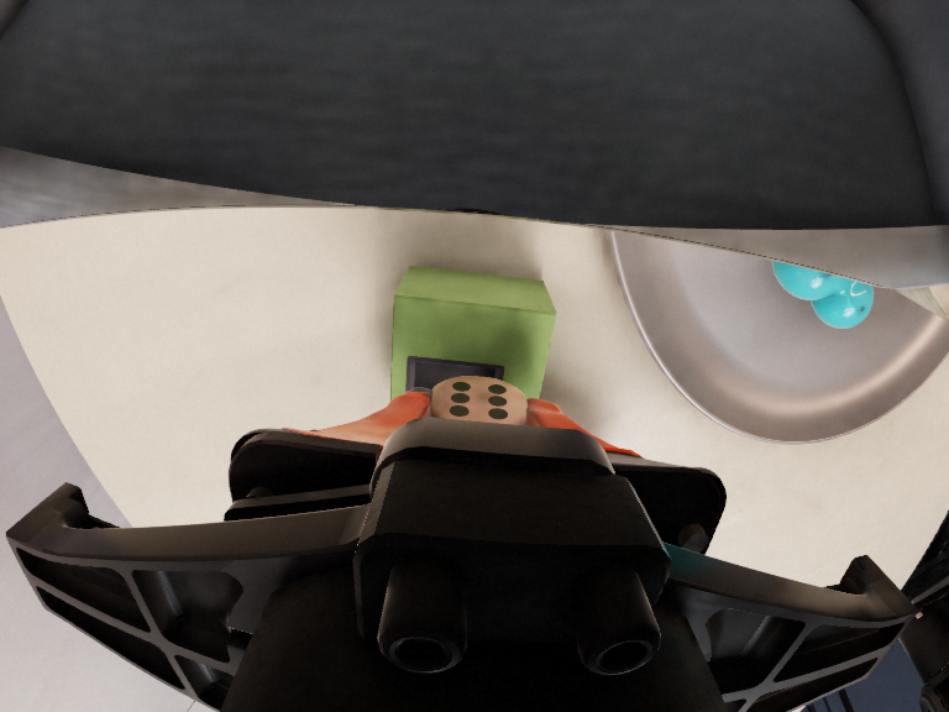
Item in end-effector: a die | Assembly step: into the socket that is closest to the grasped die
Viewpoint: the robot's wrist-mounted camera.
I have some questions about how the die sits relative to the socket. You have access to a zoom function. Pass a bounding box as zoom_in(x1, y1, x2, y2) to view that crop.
zoom_in(350, 270, 600, 520)
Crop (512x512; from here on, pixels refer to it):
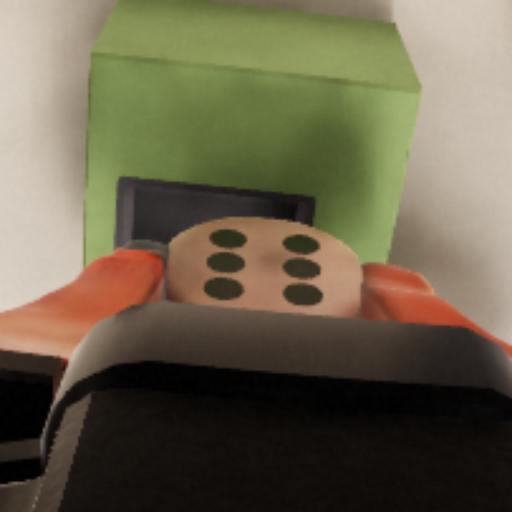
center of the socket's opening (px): (208, 273)
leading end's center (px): (258, 294)
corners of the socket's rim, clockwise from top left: (125, 183), (308, 203), (283, 353), (117, 336)
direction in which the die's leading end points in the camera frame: [0.02, -0.46, 0.89]
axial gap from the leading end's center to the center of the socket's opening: 11 mm
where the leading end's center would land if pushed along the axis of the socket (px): (258, 258)
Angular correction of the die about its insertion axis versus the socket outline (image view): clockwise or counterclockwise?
clockwise
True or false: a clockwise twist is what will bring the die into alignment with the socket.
True
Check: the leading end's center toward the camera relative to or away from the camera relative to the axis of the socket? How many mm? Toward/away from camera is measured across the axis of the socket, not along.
4 mm toward
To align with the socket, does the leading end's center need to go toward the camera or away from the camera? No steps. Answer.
away
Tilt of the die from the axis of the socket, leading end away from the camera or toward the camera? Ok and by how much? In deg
0.8° toward
